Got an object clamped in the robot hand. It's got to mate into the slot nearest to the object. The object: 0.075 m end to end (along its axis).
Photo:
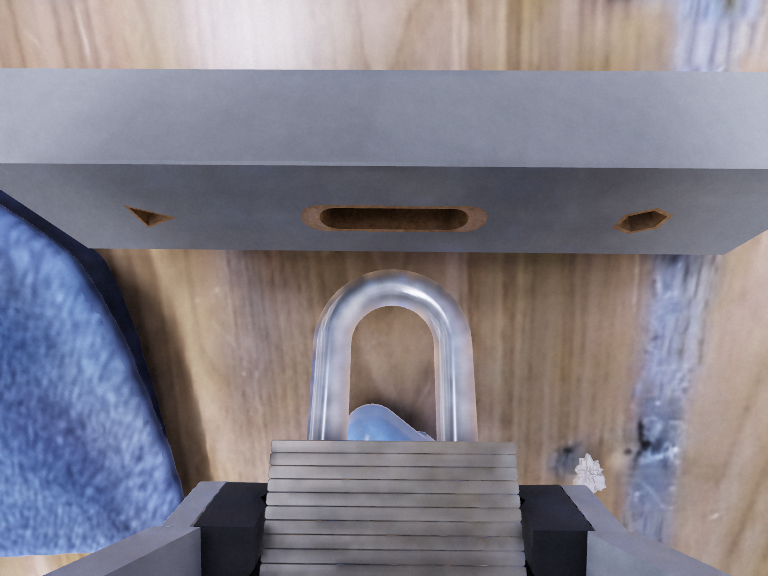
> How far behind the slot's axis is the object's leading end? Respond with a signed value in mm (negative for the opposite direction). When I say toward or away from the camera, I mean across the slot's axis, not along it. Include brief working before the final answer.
Leading end at (392, 270), slot at (393, 219)
Gap along the axis ≈ 14.4 mm
Pushed straight in, it lands at (393, 213)
Its miss has a component of 6.0 px toward the viewer
Scale that way ≈ 2.06 px/mm
Offset = 6.0 / 2.06 = 2.9 mm
Final answer: -2.9

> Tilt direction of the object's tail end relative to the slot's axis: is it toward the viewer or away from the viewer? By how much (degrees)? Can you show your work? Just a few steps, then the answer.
Leading end at (392, 270)
50 mm back along its center line: (392, 521)
If it were straight, that would be at (390, 520)
The difference has a component of 0.7 px toward the viewer
At about 0.83 px/mm, that's 0.7 / 0.83 = 0.8 mm
Its tail end leans asin(0.8 / 50) = 1° that way, so its leading end points away from the viewer
Final answer: 1° toward
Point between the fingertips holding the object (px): (391, 515)
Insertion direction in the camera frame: [0.02, -0.94, 0.34]
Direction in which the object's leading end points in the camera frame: [0.01, -0.94, 0.35]
